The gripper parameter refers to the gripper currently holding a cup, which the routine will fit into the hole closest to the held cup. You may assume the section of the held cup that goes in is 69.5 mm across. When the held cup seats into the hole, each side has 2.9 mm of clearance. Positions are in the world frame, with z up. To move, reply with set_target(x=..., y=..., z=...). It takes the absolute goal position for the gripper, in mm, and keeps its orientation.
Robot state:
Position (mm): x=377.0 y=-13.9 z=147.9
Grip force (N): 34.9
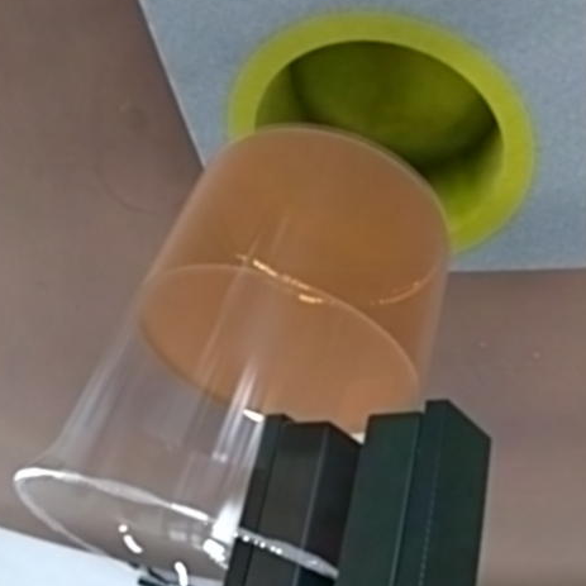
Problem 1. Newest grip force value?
34.9 N
